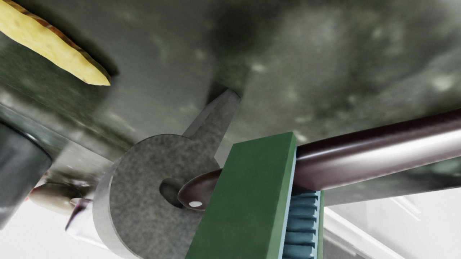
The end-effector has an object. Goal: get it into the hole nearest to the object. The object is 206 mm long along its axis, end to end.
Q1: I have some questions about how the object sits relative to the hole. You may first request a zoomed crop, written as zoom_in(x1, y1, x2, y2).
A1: zoom_in(140, 150, 240, 250)
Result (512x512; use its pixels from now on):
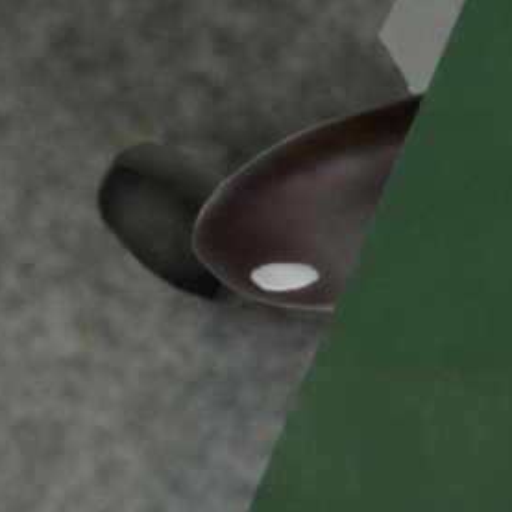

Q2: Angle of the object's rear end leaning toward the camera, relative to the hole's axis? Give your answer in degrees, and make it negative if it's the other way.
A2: -19

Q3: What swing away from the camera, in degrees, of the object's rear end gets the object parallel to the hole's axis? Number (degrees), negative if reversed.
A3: -19

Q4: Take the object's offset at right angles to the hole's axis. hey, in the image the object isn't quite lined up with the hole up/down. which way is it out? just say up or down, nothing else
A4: down

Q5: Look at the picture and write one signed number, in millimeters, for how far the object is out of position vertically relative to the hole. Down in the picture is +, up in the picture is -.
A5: +3.4 mm

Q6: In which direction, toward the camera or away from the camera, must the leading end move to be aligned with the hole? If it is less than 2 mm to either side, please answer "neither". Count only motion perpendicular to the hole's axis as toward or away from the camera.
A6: neither

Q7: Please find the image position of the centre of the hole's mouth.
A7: (190, 223)

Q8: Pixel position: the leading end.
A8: (216, 254)

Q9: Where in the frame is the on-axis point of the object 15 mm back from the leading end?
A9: (347, 222)

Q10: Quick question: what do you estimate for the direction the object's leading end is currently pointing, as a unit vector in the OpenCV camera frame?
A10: [-0.82, 0.32, 0.48]

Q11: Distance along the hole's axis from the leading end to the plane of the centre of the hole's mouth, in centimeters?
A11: 0.45 cm

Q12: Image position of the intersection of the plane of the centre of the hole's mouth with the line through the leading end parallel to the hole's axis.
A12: (194, 261)

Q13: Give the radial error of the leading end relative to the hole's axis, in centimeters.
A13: 0.34 cm
